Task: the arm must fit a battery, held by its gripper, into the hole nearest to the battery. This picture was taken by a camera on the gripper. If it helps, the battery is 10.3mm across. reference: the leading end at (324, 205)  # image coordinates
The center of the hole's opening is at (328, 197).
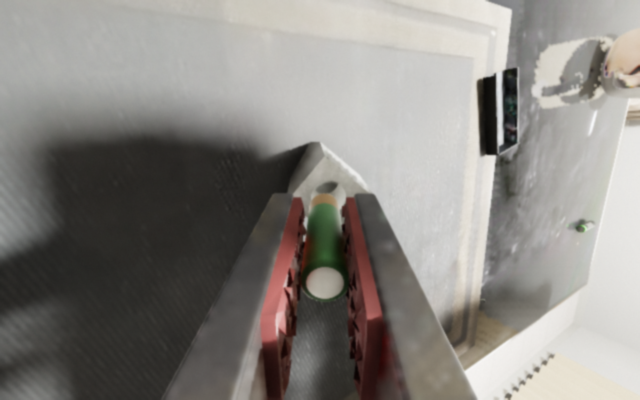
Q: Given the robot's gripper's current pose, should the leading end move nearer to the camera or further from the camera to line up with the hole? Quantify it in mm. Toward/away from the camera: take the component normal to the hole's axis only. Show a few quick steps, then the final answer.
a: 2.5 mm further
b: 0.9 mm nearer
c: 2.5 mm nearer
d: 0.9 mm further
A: Leading end at (324, 205), hole at (328, 197)
Gap along the axis ≈ 14.6 mm
Pushed straight in, it lands at (322, 193)
Its miss has a component of 5.9 px nearer to the camera
Scale that way ≈ 2.33 px/mm
Offset = 5.9 / 2.33 = 2.5 mm
So: a
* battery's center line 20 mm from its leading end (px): (324, 230)
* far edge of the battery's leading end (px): (326, 218)
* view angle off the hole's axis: 20°
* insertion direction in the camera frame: [-0.05, -0.33, 0.94]
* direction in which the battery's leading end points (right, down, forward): [0.01, -0.34, 0.94]
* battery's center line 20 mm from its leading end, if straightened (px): (328, 230)
